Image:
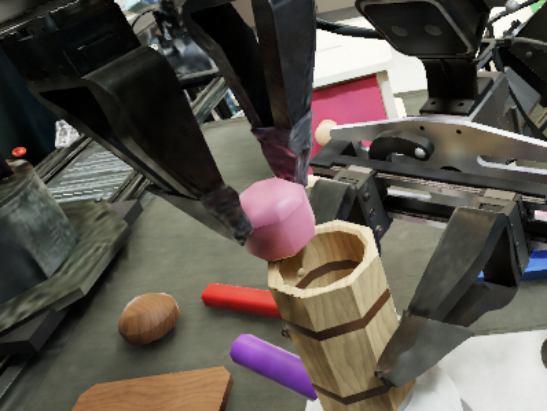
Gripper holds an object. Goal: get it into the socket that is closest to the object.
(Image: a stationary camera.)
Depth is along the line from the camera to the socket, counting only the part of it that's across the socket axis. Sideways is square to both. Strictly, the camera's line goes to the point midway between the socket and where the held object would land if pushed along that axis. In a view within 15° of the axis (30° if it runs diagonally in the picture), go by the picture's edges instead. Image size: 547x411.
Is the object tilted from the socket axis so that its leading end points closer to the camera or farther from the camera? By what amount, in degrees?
4 degrees farther
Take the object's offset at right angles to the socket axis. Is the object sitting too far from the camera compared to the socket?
Yes
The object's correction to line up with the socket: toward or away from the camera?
Toward
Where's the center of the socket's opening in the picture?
(321, 256)
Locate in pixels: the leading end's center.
(285, 242)
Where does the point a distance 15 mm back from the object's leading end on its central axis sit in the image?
(272, 214)
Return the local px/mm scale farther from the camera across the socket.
1.5
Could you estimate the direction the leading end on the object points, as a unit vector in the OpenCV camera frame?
[0.21, 0.78, 0.59]
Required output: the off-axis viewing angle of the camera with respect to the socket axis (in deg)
54
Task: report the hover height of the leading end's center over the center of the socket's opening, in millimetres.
2.0
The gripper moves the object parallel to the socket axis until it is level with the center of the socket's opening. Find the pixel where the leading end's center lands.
(287, 246)
